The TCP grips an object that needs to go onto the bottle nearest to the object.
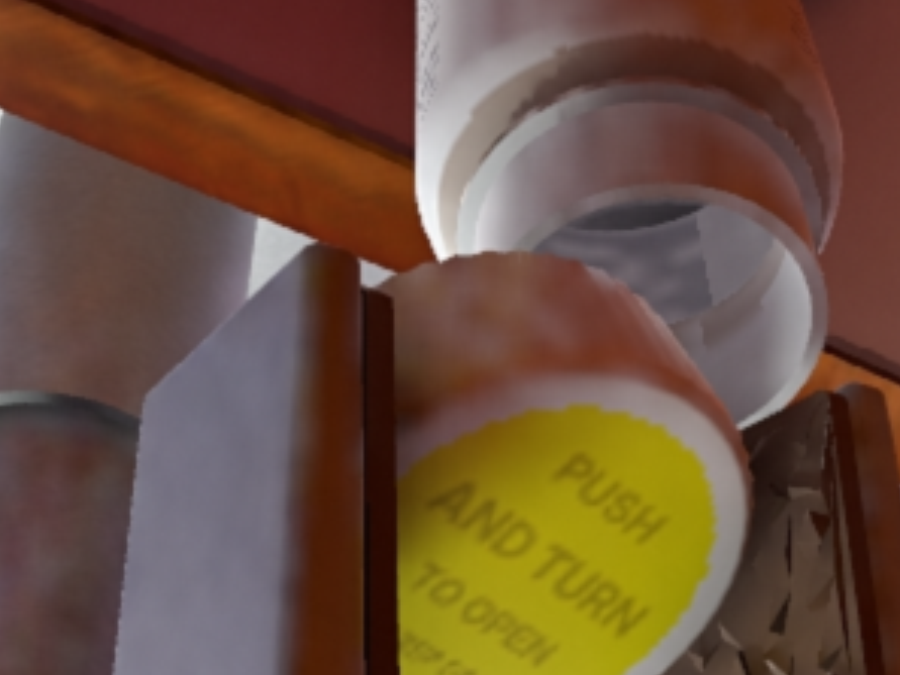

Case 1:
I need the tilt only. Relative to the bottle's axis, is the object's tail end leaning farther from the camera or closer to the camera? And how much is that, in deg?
Closer, 2°
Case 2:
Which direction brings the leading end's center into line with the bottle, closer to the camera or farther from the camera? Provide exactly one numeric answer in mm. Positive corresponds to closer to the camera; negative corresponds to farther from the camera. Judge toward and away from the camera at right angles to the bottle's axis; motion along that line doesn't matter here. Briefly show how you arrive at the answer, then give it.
Leading end at (466, 455), bottle at (654, 330)
Gap along the axis ≈ 18.0 mm
Pushed straight on, it lands at (463, 316)
Its miss has a component of 30.4 px closer to the camera
Scale that way ≈ 9.02 px/mm
Offset = 30.4 / 9.02 = 3.4 mm
So: -3.4
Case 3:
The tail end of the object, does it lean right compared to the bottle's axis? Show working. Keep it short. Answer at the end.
Leading end at (466, 455)
10 mm back along its center line: (507, 533)
If it were straight, that would be at (468, 544)
The difference has a component of 39.4 px right
At about 13.45 px/mm, that's 39.4 / 13.45 = 2.9 mm
Its tail end leans asin(2.9 / 10) = 17° that way, so its leading end points left
So: Yes
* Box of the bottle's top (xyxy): [477, 183, 829, 460]
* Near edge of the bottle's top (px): (647, 182)
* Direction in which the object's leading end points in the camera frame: [-0.38, -0.53, 0.75]
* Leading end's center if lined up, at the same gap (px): (675, 468)
